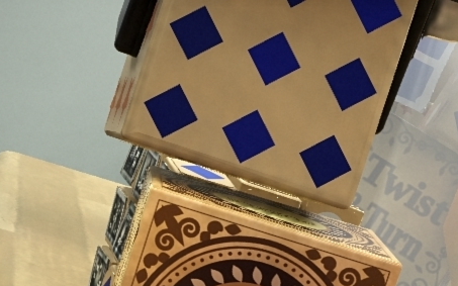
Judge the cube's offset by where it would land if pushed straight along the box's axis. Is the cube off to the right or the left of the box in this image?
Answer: The left
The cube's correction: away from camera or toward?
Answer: Toward the camera.
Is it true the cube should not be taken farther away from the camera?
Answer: Yes
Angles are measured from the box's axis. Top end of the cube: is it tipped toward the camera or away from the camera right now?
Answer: away
